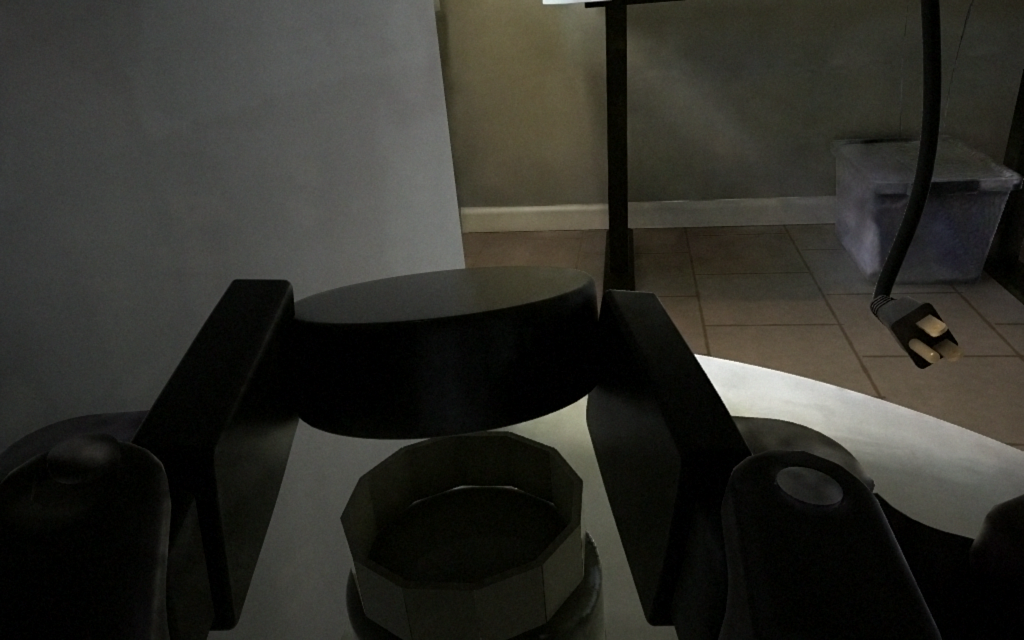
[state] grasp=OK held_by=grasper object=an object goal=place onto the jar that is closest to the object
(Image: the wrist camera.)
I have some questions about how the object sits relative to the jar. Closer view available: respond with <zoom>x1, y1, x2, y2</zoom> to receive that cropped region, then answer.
<zoom>230, 150, 720, 640</zoom>
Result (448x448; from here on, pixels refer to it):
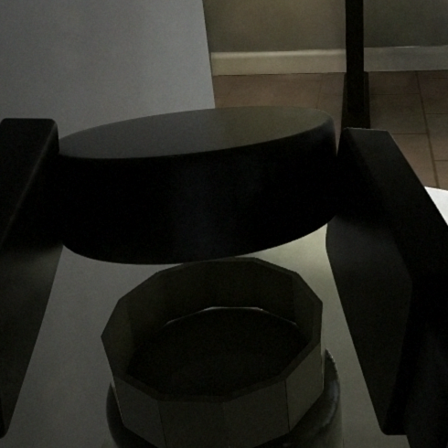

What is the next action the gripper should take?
Swing the object's upper end 14 deg toward the camera, pivoting on its lower end. Then slide it straight on.

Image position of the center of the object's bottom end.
[201, 215]

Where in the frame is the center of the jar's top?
[212, 319]

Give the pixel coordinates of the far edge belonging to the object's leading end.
[196, 183]

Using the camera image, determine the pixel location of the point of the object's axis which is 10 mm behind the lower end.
[194, 154]

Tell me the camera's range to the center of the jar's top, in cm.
11.9 cm

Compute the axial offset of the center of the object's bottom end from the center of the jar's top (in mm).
20.8 mm

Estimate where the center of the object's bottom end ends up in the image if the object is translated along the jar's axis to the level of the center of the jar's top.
[215, 319]
